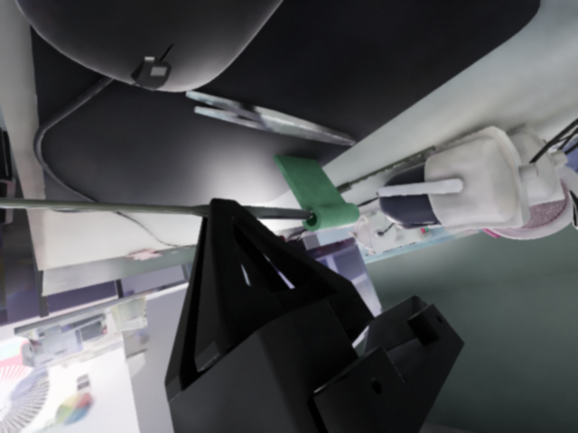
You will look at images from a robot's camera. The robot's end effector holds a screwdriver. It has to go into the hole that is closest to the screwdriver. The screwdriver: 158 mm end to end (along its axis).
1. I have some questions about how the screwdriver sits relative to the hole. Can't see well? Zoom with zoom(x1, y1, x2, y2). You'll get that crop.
zoom(250, 170, 350, 270)
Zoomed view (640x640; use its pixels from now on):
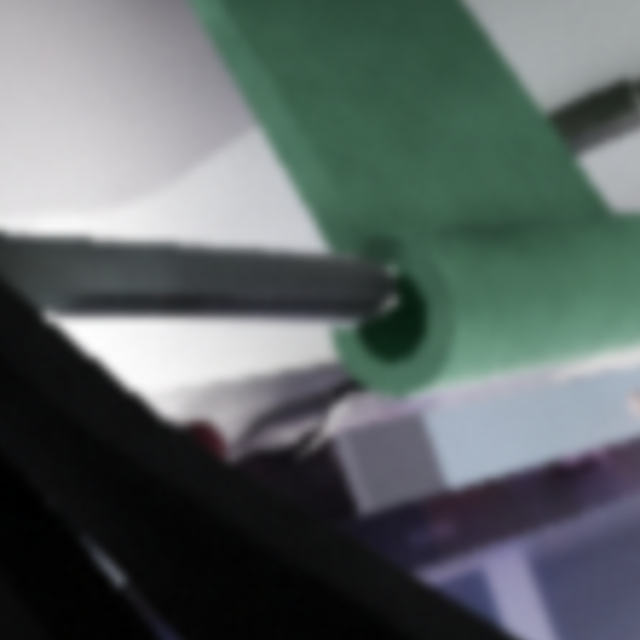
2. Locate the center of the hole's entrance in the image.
(389, 316)
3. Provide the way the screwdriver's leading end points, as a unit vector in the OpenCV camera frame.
[0.69, 0.02, 0.73]
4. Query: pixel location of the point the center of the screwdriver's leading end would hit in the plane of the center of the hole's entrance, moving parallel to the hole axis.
(389, 290)
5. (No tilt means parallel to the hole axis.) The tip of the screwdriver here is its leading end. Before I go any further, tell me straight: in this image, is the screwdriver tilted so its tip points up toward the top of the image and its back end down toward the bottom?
No
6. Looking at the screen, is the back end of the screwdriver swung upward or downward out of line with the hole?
upward
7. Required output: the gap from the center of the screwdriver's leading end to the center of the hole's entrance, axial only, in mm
1.9
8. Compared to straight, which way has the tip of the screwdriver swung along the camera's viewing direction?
Away from the camera
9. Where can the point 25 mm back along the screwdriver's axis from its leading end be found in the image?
(234, 285)
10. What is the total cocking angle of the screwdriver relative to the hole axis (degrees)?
6
